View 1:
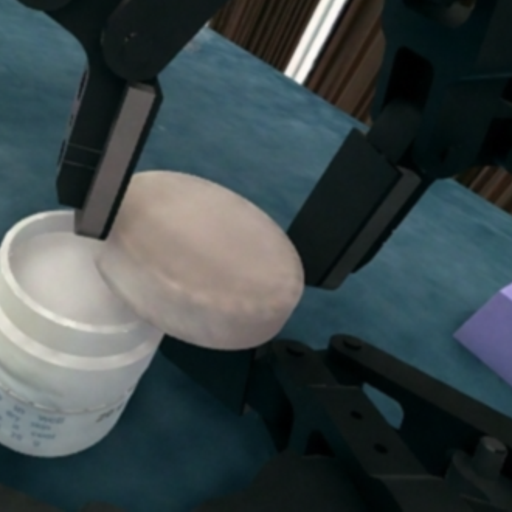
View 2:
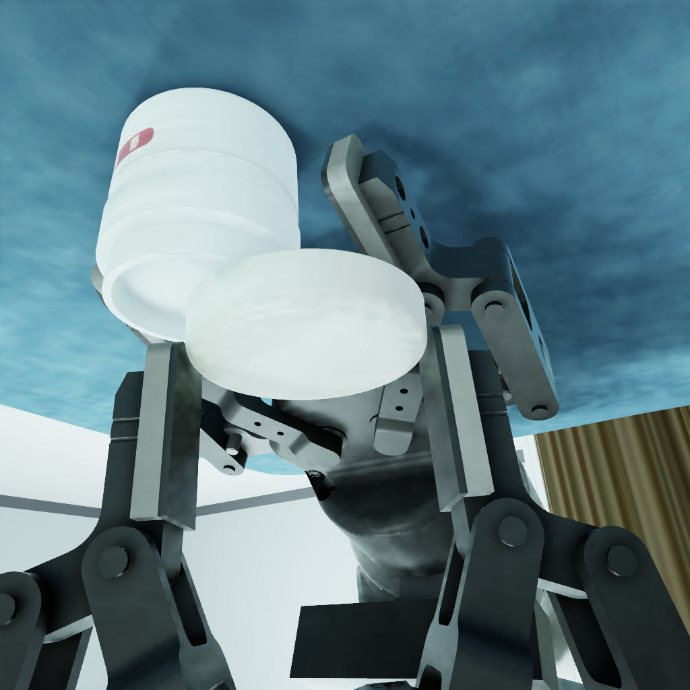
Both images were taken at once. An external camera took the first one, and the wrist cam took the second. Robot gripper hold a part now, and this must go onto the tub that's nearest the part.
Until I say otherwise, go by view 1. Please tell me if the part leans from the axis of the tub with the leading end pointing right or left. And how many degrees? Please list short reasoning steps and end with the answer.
Leading end at (190, 263)
10 mm back along its center line: (205, 235)
If it were straight, that would be at (205, 235)
The difference has a component of 0.8 px right
At about 3.95 px/mm, that's 0.8 / 3.95 = 0.2 mm
Its rear end leans asin(0.2 / 10) = 1° that way, so its leading end points left
Answer: left, 1°
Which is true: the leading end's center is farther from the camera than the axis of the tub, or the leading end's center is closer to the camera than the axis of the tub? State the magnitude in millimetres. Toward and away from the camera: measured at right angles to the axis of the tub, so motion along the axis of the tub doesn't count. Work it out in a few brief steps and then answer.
View 1: leading end at (190, 263), tub at (89, 263)
View 2: leading end at (307, 315), tub at (199, 305)
Let g be the gap along the axis, d the offset away from view 1's camera, and s the offset to the right in view 1
s ≈ 24.0 mm
In view 1 it looks 8.5 mm out along the axis: 0.77 g + 0.63 d - 0.08 s = 8.5
In view 2 it looks 0.0 mm out along the axis: 0.87 g - 0.5 d + 0.04 s = 0.0
Solving: g = 4.9 mm, d = 10.5 mm
Answer: farther, 10.5 mm
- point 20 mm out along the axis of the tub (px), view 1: (112, 200)
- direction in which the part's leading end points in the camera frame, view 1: [-0.34, 0.79, 0.51]
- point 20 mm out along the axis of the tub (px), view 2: (193, 381)
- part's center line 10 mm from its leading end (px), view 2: (308, 353)
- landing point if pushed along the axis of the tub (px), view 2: (307, 298)
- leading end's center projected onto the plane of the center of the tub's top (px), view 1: (184, 277)
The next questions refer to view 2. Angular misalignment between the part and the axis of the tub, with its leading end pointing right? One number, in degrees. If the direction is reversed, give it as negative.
-1
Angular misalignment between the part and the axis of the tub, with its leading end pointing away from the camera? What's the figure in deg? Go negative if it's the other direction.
-1
